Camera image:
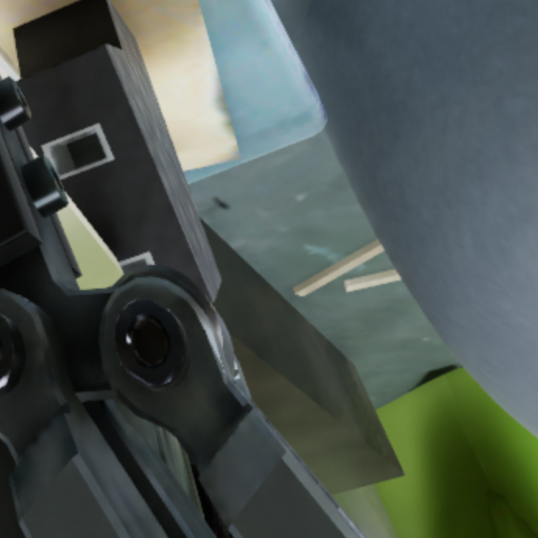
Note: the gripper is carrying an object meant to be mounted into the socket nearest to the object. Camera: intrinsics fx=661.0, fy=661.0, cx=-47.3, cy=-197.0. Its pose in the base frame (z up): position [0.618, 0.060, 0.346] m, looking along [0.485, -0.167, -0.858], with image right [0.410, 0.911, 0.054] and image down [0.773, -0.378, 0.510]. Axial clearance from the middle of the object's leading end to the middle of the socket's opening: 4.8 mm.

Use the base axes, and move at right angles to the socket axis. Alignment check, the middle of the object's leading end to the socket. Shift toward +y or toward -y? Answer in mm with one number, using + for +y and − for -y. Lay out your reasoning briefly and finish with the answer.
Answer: Move to the right ≈ 6.5 mm, along [0.06, 0.96, 0.28]
Move toward the bottom of the picture ≈ 1.5 mm, along [0.50, -0.27, 0.83]
y: 6.5 × 0.96 + 1.5 × -0.27 = 5.8 mm
Answer: 5.8
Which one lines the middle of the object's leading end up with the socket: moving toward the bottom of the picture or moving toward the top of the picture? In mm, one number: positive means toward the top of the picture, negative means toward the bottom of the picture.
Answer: -1.5
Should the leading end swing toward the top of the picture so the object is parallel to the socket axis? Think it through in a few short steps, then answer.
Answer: Leading end at (99, 279)
20 mm back along its center line: (78, 254)
If it were straight, that would be at (83, 294)
The difference has a component of 38.4 px toward the top of the picture
At about 4.32 px/mm, that's 38.4 / 4.32 = 8.9 mm
Its tail end leans asin(8.9 / 20) = 26° that way, so its leading end points toward the bottom of the picture
Answer: yes
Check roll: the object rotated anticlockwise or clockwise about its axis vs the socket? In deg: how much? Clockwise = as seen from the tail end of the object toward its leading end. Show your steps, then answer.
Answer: Across its leading end, its midline runs from (78, 291) to (121, 267)
Matched to the socket, that would run from (77, 286) to (122, 272)
So it's rolled about 10° anticlockwise
Answer: anticlockwise, 10°
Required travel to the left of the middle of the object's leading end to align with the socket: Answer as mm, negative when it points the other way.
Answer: -6.5
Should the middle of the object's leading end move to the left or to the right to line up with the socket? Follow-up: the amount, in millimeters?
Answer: right, 6.5 mm
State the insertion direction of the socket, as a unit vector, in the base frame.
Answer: [0.87, 0.09, -0.49]
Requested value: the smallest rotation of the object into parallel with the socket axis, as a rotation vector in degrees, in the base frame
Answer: [0, 26, 4]
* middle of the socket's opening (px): (125, 284)
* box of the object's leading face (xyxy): [74, 257, 126, 302]
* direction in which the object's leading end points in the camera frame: [0.42, 0.74, 0.53]
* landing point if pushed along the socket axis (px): (103, 276)
